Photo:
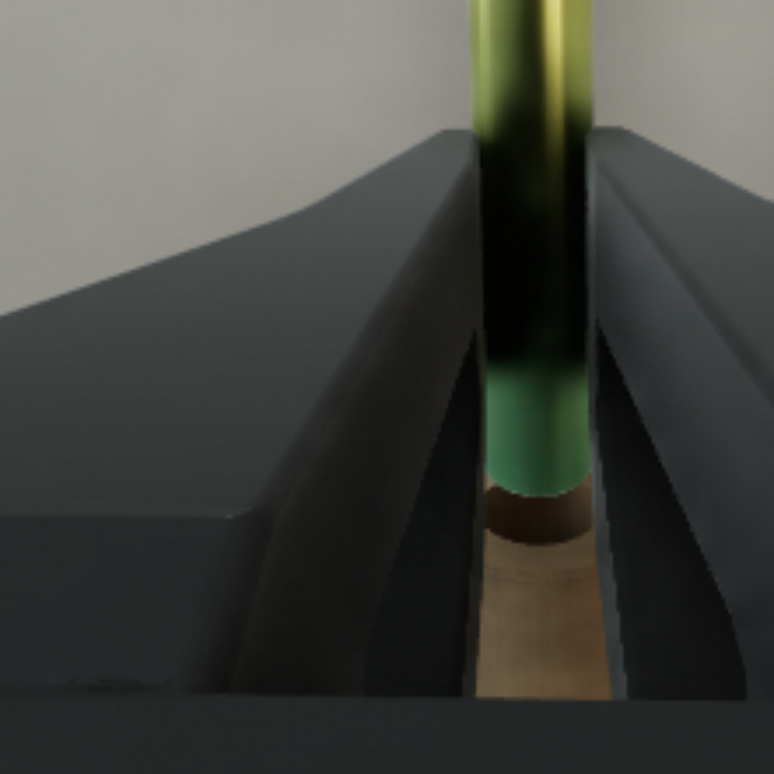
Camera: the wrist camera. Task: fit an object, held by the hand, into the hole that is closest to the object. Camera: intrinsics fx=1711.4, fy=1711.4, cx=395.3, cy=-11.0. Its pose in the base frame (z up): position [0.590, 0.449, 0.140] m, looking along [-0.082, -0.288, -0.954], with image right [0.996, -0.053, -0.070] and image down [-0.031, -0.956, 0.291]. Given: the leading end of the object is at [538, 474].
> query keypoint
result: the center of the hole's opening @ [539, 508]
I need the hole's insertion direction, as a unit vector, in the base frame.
[0.00, -1.00, 0.00]

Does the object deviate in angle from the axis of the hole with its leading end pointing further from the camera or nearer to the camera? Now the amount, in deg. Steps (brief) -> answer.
If it were straight, the object would be seen about 57° from end-on
It's seen about 52° from end-on
Its tail end leans 57 - 52 = 5° nearer to the camera, so its leading end points further from the camera
Answer: Further, 5 degrees

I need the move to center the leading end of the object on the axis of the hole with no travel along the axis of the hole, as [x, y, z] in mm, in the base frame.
[-0.1, 0.0, -5.2]

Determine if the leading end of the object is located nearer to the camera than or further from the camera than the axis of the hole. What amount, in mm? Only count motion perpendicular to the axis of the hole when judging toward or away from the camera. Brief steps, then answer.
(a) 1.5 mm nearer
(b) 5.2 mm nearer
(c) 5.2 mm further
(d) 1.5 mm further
Leading end at [538, 474], hole at [539, 508]
Gap along the axis ≈ 6.2 mm
Pushed straight in, it lands at [540, 551]
Its miss has a component of 42.8 px nearer to the camera
Scale that way ≈ 8.26 px/mm
Offset = 42.8 / 8.26 = 5.2 mm
Answer: b

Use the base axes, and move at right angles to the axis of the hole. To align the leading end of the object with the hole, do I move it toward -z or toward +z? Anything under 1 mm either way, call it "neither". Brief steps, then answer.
Move to the right ≈ 0.0 mm, along [1.00, 0.00, -0.01]
Move further from the camera ≈ 5.2 mm, along [-0.01, 0.00, -1.00]
z: 0.0 × -0.01 + 5.2 × -1.0 = -5.2 mm
Answer: -z

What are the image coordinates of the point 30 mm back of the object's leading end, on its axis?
[531, 80]

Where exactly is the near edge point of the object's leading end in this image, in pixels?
[539, 510]

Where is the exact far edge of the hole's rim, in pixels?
[537, 473]

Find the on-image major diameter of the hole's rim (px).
123 px

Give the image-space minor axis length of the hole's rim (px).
71 px

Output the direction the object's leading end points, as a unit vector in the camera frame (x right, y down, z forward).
[0.04, 0.93, 0.37]

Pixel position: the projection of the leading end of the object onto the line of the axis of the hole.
[536, 433]

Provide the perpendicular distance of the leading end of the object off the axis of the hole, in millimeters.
5.2 mm
